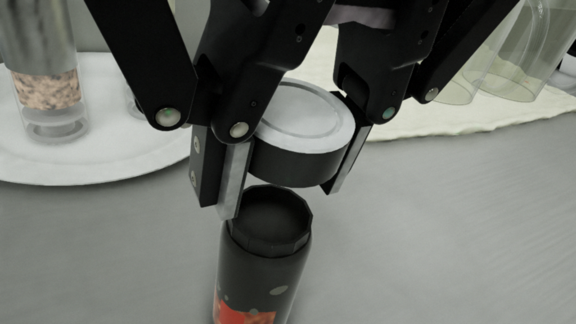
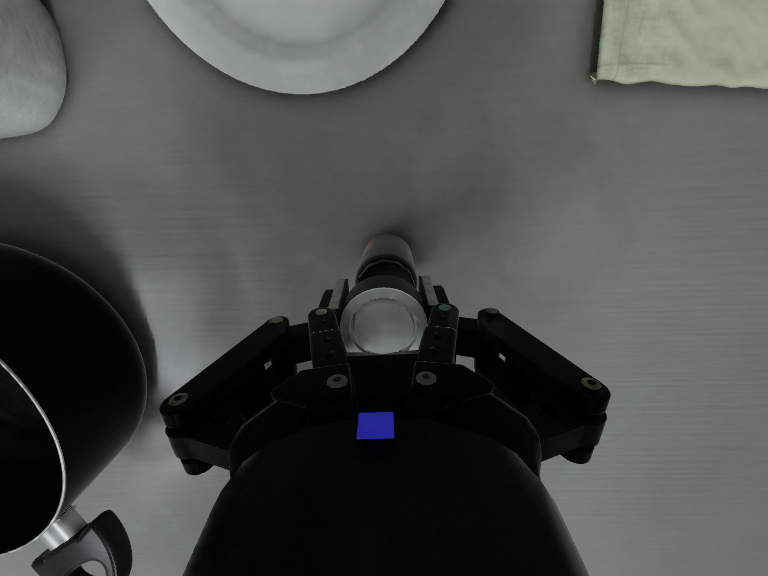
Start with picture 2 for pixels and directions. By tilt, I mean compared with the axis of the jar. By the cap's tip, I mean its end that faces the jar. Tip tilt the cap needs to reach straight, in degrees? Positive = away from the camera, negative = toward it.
+5°
